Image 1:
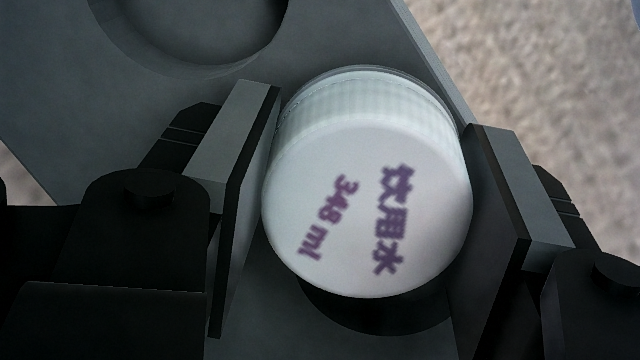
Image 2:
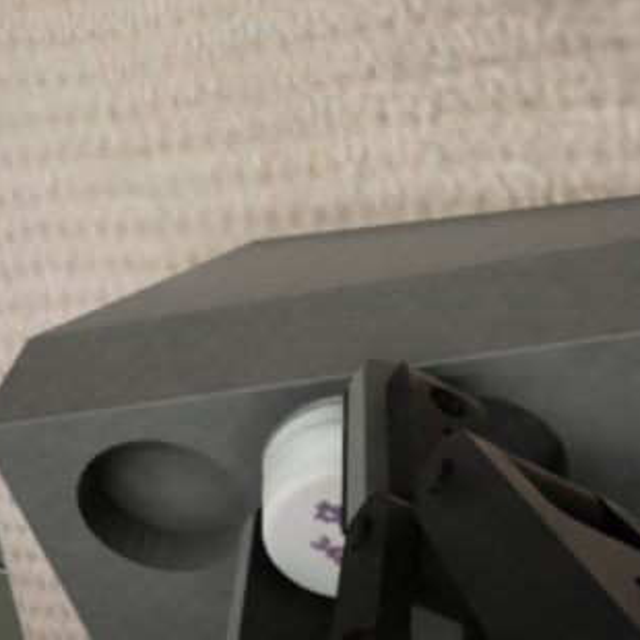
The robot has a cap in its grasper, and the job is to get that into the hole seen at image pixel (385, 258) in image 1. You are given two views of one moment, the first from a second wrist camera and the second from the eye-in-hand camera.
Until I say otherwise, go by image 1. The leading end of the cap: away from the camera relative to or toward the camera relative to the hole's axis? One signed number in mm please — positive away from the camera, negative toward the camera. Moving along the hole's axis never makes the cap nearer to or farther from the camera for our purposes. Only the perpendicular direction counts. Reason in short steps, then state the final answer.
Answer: Image 1: leading end at (364, 155), hole at (385, 258)
Image 2: leading end at (350, 464), hole at (471, 471)
Let g be the gap along the axis, d the offset away from image 1's camera, and s the offset to the right in image 1
s ≈ -4.8 mm
In image 1 it looks -16.8 mm out along the axis: 0.49 g + 0.87 d + 0.03 s = -16.8
In image 2 it looks -21.4 mm across the axis (right is positive): 0.91 d + 0.43 s = -21.4
Solving: g = 3.7 mm, d = -21.2 mm
Final answer: -21.2
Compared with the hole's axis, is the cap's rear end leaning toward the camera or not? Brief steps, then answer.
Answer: If it were straight, the cap would be seen about 21° from end-on
It's seen about 26° from end-on
Its rear end leans 26 - 21 = 5° away from the camera, so its leading end points toward the camera
Final answer: No
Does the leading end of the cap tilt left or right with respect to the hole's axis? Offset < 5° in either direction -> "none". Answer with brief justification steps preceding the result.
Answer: Leading end at (364, 155)
10 mm back along its center line: (363, 183)
If it were straight, that would be at (361, 178)
The difference has a component of 2.2 px right
At about 6.58 px/mm, that's 2.2 / 6.58 = 0.3 mm
Its rear end leans asin(0.3 / 10) = 2° that way, so its leading end points left
Final answer: none
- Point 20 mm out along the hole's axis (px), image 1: (383, 322)
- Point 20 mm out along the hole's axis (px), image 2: (471, 552)
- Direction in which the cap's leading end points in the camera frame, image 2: [0.01, -0.55, 0.84]
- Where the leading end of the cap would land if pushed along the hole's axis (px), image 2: (352, 449)
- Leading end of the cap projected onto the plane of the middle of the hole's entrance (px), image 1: (365, 147)
